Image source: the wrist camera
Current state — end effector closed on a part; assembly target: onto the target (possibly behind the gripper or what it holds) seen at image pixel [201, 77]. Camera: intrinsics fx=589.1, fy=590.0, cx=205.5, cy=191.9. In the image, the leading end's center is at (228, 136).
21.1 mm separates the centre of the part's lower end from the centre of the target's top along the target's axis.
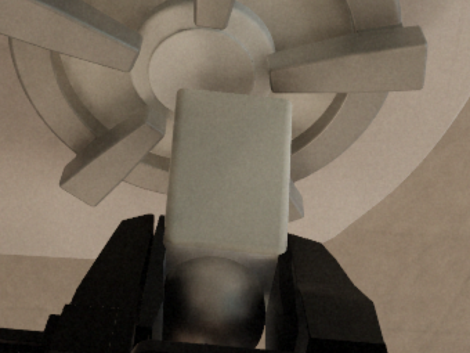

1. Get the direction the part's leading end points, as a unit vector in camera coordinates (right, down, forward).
[0.07, -0.72, 0.69]
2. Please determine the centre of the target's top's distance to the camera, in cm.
20.0 cm
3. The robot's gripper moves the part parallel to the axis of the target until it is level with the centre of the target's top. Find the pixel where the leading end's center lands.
(229, 96)
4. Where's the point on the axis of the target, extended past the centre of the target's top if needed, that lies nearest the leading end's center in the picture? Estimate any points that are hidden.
(197, 117)
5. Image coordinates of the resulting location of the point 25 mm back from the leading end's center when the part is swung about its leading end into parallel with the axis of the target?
(226, 193)
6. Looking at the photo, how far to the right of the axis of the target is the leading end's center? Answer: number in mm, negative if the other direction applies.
+10.0
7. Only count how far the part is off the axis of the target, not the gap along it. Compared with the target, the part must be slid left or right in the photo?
Left
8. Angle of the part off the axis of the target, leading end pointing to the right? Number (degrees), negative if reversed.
+1
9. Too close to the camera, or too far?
Too far.
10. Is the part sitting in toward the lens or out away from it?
out
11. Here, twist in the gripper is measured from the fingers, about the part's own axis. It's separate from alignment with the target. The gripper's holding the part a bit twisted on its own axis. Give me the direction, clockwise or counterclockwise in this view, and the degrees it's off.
Clockwise, 2°
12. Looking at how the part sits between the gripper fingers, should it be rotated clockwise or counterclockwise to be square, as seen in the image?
Counterclockwise
